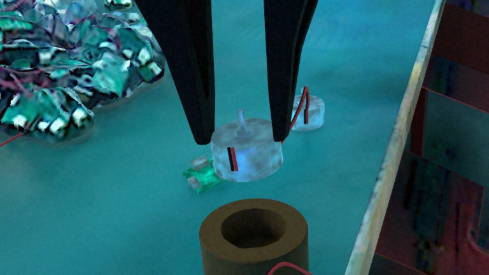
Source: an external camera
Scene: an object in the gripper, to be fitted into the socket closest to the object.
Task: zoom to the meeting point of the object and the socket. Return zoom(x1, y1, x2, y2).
zoom(150, 65, 360, 275)
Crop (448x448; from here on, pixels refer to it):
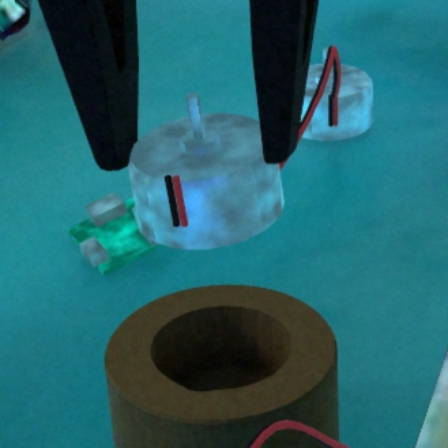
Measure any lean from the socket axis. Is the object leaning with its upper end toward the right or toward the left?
Its upper end is leaning toward the left.
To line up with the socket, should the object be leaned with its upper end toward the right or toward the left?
Its upper end should be leaned toward the right.
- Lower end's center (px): (210, 209)
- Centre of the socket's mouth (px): (220, 347)
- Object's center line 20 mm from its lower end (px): (193, 100)
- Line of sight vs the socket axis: 54.4°
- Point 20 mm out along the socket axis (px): (213, 248)
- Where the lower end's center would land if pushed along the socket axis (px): (220, 348)
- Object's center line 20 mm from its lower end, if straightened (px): (202, 99)
